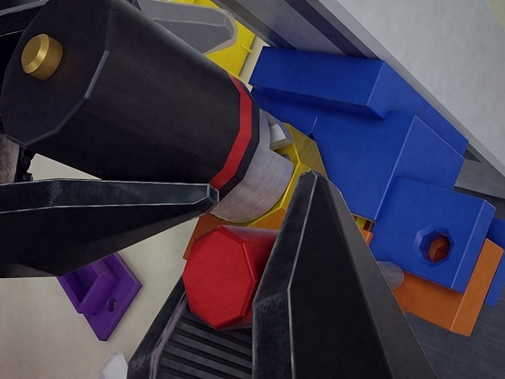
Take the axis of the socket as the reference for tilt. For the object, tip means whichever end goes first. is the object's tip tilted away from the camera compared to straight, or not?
yes
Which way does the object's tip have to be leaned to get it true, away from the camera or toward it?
Toward
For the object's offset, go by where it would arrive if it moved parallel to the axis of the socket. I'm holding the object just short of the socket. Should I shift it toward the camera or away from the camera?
I should shift it toward the camera.
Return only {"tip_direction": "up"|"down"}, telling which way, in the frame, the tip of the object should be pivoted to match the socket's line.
{"tip_direction": "down"}
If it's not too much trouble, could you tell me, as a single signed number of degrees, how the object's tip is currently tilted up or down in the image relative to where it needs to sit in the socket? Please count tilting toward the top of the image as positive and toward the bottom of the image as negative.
+10°
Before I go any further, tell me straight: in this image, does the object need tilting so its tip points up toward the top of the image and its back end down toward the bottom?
No
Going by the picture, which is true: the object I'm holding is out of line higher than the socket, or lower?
lower
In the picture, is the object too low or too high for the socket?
It's too low in the picture.
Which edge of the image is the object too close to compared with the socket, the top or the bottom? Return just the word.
bottom
